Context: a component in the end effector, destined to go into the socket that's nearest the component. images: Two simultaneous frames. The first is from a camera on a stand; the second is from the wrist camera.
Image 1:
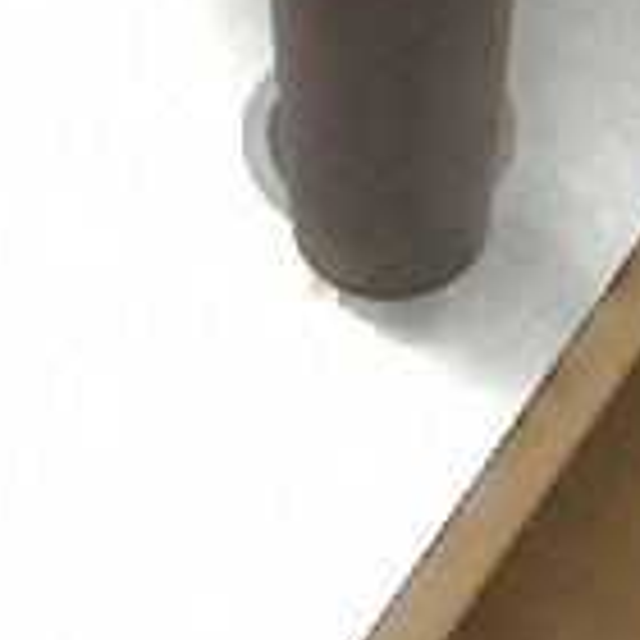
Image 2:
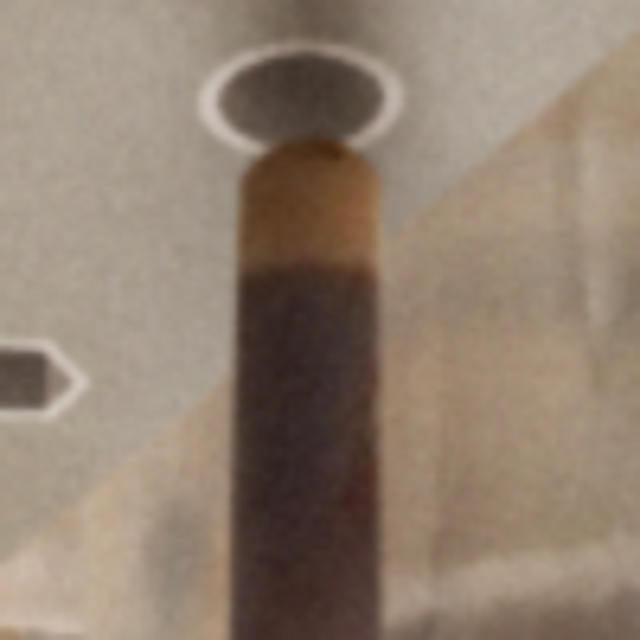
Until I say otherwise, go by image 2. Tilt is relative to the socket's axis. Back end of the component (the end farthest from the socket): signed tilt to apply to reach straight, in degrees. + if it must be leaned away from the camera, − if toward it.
3°
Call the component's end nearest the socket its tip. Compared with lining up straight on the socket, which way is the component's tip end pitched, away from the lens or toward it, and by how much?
Away from the lens, 3°
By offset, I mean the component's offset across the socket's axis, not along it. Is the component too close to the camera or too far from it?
Too far
